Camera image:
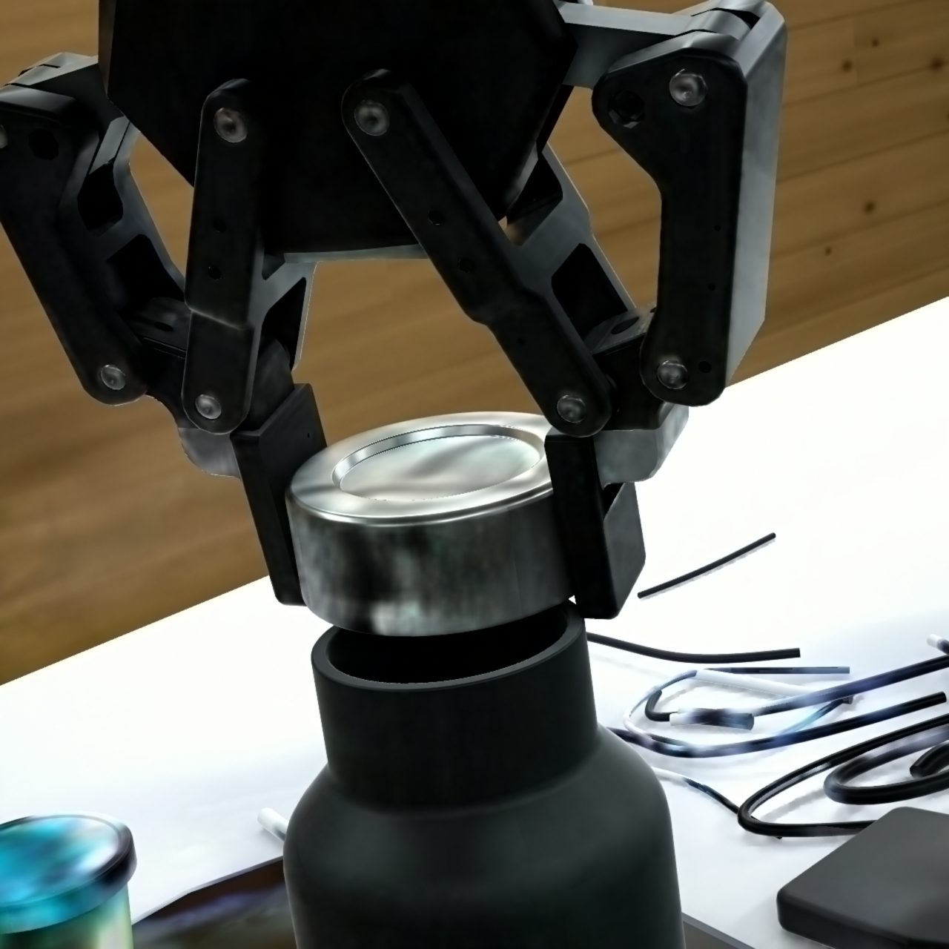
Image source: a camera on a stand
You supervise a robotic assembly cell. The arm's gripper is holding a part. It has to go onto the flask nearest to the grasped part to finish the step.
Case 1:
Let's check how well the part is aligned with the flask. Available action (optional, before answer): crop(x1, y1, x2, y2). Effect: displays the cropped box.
crop(180, 270, 770, 860)
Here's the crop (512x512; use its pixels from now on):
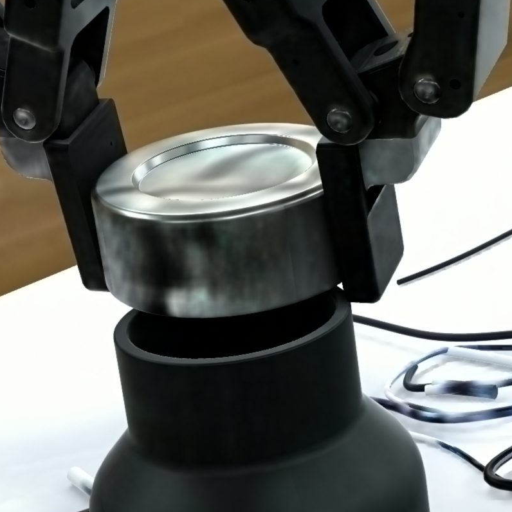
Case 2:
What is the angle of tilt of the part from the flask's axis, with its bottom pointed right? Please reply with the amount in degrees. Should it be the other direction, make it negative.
0
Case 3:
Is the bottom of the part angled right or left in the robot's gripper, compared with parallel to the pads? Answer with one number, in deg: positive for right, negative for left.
0
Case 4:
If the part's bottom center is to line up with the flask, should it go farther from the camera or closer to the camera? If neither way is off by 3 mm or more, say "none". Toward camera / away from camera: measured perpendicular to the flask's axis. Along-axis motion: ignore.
closer
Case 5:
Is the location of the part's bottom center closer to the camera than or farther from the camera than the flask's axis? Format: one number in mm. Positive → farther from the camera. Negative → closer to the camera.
18
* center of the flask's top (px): (231, 315)
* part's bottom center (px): (238, 262)
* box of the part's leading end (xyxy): [106, 211, 370, 319]
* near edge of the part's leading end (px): (246, 315)
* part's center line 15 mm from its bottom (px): (228, 196)
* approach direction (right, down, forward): [0.13, 0.95, 0.28]
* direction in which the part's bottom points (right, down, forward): [0.13, 0.93, 0.33]
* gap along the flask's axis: 5 mm
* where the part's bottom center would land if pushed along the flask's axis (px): (241, 283)
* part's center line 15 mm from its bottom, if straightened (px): (228, 195)
